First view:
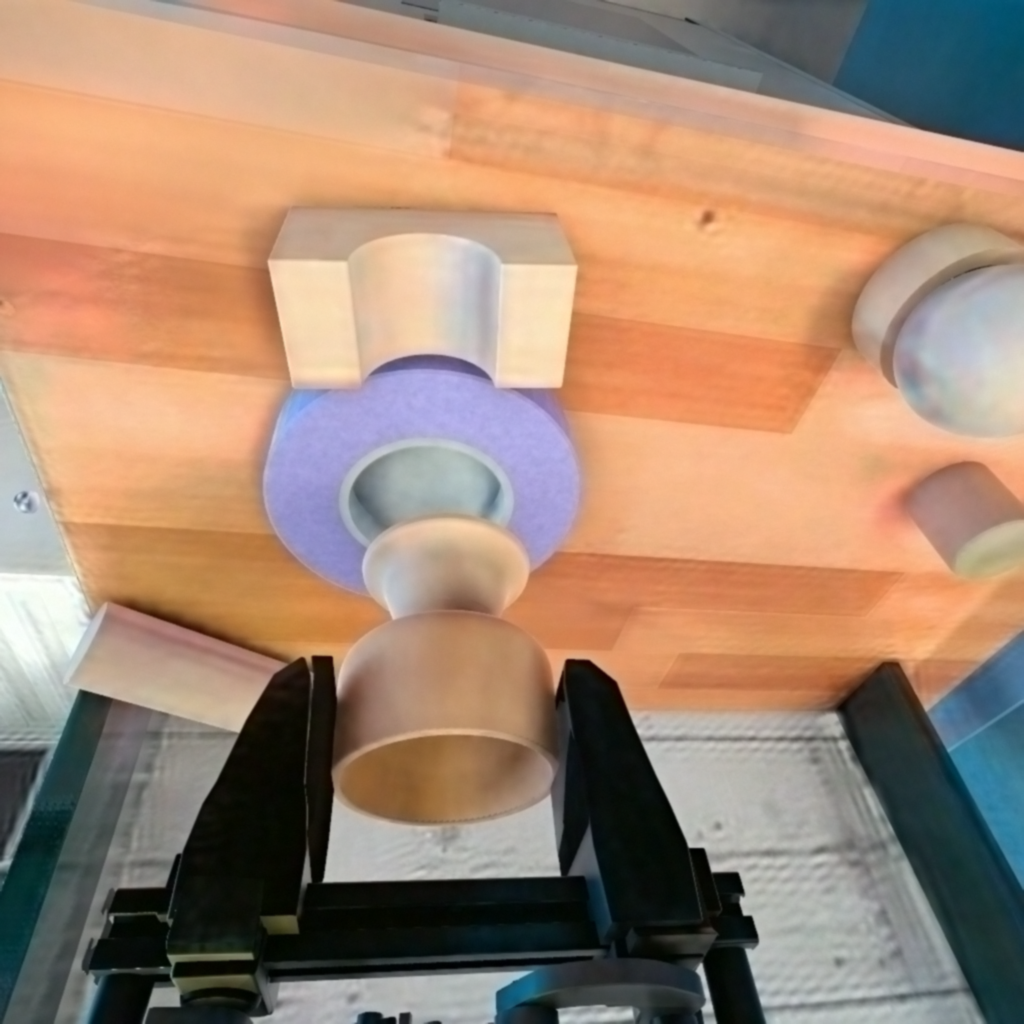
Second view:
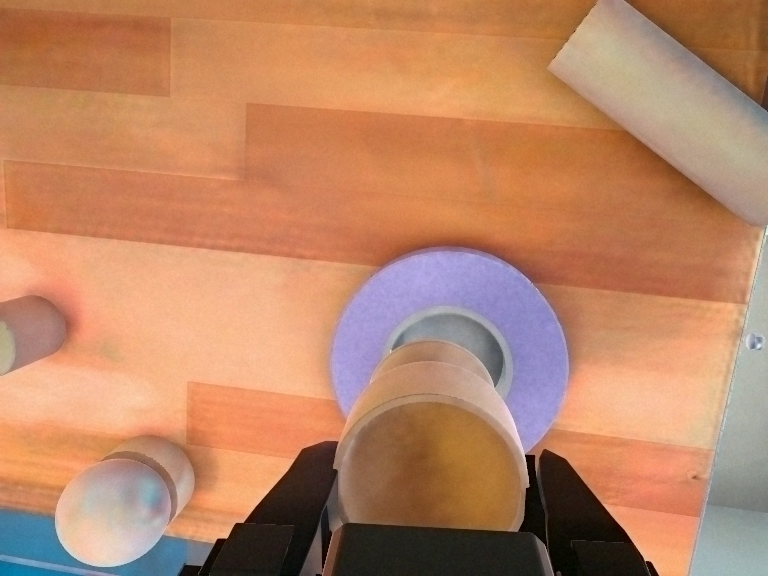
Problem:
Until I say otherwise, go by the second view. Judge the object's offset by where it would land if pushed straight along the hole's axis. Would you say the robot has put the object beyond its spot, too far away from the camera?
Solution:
Yes
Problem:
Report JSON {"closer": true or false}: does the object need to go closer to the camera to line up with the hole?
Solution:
{"closer": true}
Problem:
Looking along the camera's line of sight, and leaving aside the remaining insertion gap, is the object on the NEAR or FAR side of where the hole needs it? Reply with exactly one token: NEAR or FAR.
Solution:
FAR
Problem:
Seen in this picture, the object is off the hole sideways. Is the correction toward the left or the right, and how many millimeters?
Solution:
Toward the right, 4.6 mm
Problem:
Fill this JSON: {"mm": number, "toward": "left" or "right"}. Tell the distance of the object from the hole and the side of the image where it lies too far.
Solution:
{"mm": 4.6, "toward": "left"}
